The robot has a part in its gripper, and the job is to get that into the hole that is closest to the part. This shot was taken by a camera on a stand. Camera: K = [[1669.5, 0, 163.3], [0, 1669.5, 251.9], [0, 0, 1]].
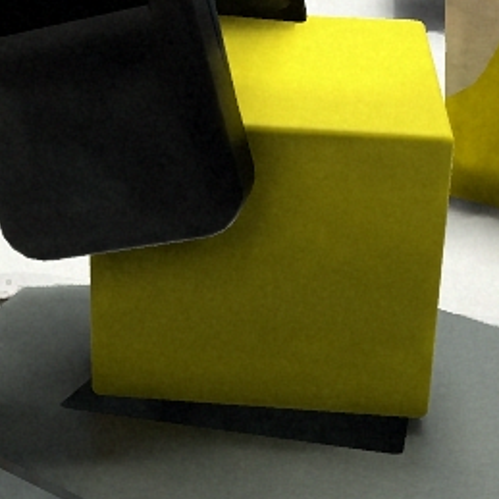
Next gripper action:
Swing the part's top 12.2 deg away from the camera, pivoting on its leading end. Turn it 9.0 deg clockwise, as seen from its top. Move the part 0.001 m left and 0.003 m towards the camera. Then slide it straight in.

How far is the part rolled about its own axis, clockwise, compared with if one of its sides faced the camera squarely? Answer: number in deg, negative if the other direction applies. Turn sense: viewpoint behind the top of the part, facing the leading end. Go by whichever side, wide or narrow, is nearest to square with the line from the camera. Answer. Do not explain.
2.7

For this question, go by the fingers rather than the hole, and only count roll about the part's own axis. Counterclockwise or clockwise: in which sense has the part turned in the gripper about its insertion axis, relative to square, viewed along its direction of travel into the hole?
Counterclockwise

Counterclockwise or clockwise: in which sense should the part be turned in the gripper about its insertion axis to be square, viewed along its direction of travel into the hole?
Clockwise

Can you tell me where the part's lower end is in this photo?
x=267, y=332

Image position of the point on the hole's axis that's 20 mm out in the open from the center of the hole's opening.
x=269, y=181

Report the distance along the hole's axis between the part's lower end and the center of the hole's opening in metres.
0.004 m

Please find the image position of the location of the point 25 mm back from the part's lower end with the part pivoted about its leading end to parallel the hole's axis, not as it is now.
x=281, y=86

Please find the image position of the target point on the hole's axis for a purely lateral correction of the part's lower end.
x=261, y=342

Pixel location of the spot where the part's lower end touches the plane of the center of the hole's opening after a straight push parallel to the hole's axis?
x=265, y=367
